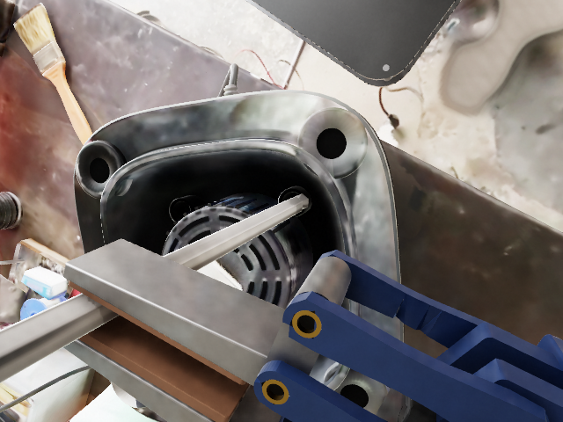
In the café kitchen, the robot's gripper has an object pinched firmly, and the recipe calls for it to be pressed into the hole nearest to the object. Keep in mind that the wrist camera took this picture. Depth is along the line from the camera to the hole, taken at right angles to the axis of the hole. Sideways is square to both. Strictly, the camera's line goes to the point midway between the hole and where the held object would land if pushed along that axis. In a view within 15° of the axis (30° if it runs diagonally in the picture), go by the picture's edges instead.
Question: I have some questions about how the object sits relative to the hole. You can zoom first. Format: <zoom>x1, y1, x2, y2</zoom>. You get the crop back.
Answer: <zoom>250, 160, 350, 260</zoom>
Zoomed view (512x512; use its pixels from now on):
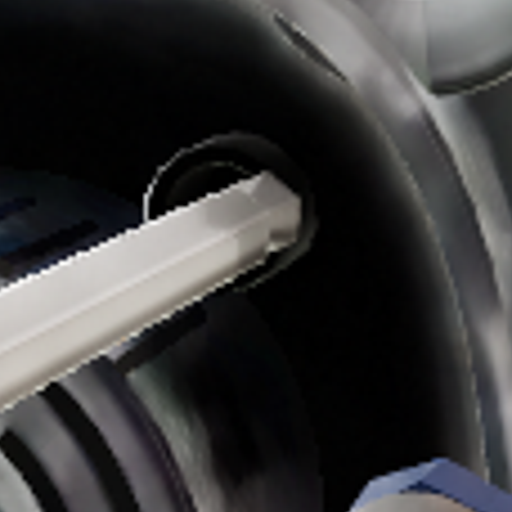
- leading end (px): (273, 208)
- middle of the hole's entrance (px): (215, 219)
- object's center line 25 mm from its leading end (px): (204, 244)
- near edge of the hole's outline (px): (266, 193)
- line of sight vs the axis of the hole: 16°
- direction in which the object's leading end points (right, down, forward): [0.38, -0.19, 0.91]
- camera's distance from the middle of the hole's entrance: 27.1 cm
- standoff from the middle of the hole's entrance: 1.7 mm
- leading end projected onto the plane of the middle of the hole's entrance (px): (276, 207)
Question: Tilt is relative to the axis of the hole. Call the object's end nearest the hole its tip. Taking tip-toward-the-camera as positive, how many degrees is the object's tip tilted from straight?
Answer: 7 degrees
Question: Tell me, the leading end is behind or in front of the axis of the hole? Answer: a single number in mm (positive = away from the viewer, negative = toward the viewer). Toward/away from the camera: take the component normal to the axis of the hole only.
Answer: -8.1
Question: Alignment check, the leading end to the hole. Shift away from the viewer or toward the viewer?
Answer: away
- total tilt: 7°
